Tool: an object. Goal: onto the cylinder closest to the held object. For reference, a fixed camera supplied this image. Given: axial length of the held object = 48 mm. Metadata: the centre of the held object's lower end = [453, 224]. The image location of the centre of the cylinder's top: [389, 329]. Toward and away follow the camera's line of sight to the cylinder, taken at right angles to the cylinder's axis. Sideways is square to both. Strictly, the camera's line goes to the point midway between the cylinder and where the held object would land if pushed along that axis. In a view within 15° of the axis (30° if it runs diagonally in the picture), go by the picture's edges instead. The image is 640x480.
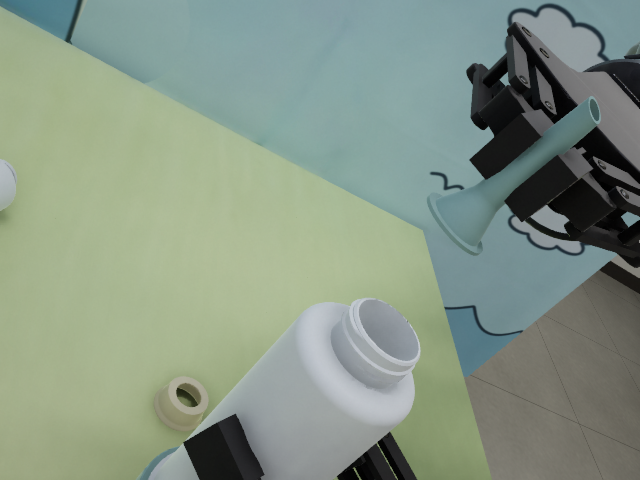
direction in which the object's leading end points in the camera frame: [-0.66, 0.60, 0.44]
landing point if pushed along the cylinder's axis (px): [389, 291]
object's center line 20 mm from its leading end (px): [510, 178]
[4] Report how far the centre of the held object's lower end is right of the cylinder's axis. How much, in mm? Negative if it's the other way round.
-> -7.8
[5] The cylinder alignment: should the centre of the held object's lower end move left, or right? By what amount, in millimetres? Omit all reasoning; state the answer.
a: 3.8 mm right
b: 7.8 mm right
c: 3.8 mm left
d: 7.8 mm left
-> b
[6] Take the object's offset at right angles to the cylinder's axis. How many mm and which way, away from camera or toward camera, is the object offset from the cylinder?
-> 15.3 mm away from the camera.
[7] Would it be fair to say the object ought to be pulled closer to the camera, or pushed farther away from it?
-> pulled
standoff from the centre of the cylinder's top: 29.7 mm
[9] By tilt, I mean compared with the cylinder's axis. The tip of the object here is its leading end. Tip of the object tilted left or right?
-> Left
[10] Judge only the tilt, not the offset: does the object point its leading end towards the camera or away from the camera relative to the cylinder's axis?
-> towards
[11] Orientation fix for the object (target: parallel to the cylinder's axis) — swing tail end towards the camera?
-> yes
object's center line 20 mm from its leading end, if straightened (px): [503, 173]
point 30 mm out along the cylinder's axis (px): [460, 259]
